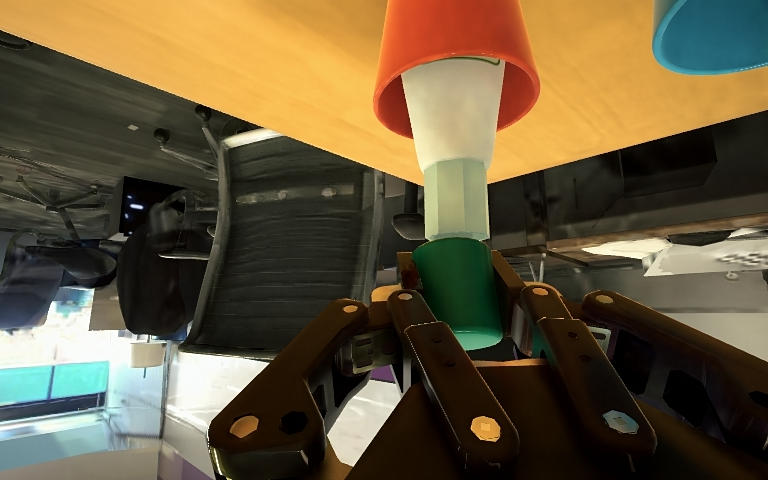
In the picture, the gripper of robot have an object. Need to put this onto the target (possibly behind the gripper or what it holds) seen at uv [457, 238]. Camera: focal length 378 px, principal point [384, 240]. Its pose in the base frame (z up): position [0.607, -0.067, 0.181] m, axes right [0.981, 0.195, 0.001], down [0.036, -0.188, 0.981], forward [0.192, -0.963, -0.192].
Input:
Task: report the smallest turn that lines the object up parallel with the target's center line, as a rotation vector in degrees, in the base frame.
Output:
[17, 3, 0]
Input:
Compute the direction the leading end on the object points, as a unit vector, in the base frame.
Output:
[0.05, -0.29, -0.96]
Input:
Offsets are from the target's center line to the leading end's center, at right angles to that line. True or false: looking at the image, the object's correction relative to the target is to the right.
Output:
True
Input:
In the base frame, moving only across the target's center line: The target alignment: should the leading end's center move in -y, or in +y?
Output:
-y
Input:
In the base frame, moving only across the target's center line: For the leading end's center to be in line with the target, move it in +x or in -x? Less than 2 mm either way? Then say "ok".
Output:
+x
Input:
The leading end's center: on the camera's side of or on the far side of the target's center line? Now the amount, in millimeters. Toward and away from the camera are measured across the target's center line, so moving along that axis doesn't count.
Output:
Hard to tell from this view: probably between 10.0 mm to the camera's side and 0.0 mm. I'd look again from closer, or from another side.
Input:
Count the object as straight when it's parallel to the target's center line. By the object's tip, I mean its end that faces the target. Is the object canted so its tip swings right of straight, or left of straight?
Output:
Left
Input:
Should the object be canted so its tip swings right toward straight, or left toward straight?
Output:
Right
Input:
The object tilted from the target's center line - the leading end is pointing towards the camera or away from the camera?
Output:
Away
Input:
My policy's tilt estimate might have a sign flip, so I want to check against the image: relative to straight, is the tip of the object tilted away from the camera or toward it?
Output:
The tip is tilted away from the camera.
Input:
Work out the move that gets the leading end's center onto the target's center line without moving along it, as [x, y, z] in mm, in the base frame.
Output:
[5.5, -4.3, 0.0]
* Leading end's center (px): [449, 254]
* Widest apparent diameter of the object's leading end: 81 px
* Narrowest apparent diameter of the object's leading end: 34 px
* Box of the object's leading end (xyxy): [410, 234, 490, 269]
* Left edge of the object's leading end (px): [410, 257]
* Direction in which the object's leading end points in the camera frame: [-0.01, -0.88, 0.47]
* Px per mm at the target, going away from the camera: 0.4
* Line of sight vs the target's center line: 79°
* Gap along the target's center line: 8.1 mm
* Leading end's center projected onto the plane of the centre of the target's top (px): [449, 235]
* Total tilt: 17°
